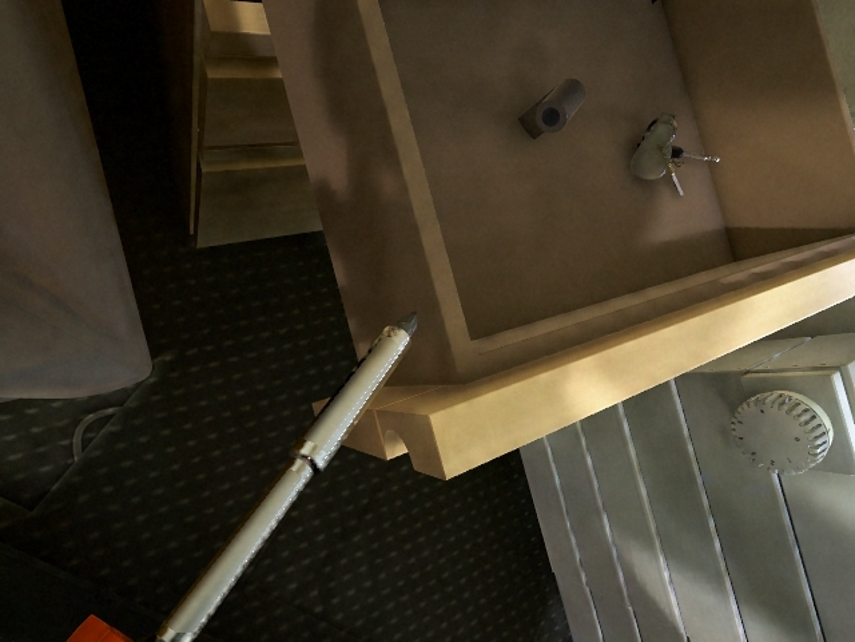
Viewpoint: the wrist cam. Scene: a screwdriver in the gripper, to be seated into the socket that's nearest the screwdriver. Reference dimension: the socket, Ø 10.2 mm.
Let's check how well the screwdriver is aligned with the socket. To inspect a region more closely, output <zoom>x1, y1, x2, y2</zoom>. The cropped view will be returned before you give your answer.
<zoom>300, 20, 680, 400</zoom>
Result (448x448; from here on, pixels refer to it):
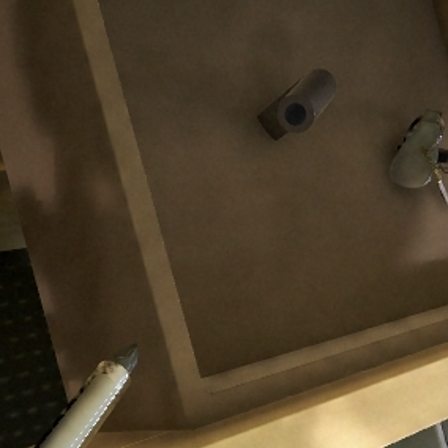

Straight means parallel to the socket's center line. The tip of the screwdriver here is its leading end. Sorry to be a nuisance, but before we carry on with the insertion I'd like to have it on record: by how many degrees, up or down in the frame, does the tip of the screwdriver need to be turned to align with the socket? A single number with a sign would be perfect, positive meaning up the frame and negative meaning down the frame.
+3.4°

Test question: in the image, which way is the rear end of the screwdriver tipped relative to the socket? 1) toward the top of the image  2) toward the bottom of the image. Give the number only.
1

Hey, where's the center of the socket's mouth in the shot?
x=295, y=114

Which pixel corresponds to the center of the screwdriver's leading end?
x=137, y=344

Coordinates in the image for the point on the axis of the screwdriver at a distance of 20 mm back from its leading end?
x=101, y=392

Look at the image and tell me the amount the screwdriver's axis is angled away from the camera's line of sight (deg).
49.3

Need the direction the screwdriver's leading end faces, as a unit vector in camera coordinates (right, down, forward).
[0.44, -0.62, 0.65]

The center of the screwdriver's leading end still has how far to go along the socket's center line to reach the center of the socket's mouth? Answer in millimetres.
160 mm

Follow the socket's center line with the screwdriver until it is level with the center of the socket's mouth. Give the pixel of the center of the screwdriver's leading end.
x=318, y=114
